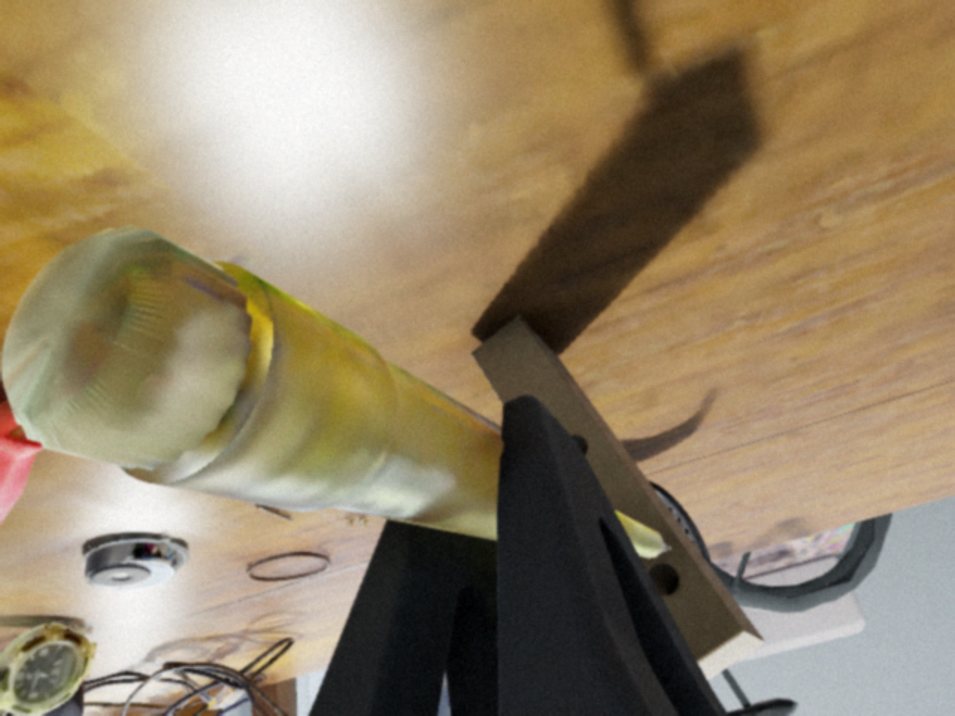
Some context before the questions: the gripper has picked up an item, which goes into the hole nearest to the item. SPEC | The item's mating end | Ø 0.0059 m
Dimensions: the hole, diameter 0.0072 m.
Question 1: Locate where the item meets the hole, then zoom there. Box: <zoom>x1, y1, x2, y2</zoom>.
<zoom>590, 500, 750, 660</zoom>
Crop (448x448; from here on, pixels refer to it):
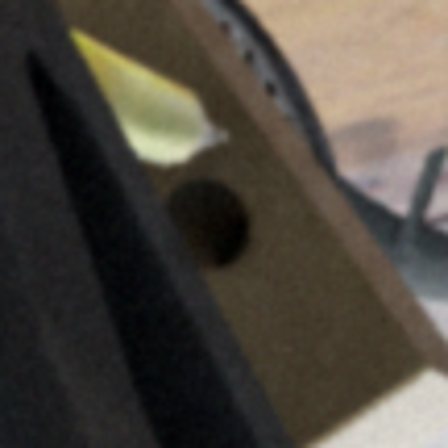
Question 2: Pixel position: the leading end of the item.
(212, 140)
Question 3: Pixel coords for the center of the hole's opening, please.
(204, 224)
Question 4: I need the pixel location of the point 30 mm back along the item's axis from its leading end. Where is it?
(114, 103)
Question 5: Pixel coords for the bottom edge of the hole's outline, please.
(209, 271)
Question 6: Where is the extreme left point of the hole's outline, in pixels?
(160, 227)
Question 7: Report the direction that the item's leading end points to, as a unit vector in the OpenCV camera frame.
[0.45, 0.31, 0.84]
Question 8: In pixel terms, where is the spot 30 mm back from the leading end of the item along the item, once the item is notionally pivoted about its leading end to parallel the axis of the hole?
(102, 63)
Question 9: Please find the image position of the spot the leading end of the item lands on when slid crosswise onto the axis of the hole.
(199, 221)
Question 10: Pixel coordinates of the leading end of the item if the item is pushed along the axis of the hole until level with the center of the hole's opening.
(216, 143)
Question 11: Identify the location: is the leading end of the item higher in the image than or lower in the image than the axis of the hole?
Higher
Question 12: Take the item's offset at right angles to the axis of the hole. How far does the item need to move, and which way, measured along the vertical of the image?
6.1 mm toward the bottom
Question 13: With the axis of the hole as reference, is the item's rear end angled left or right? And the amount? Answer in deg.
Right, 1.0°
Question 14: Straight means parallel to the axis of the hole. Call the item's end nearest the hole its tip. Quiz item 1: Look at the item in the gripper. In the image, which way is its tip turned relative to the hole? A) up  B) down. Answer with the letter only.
A
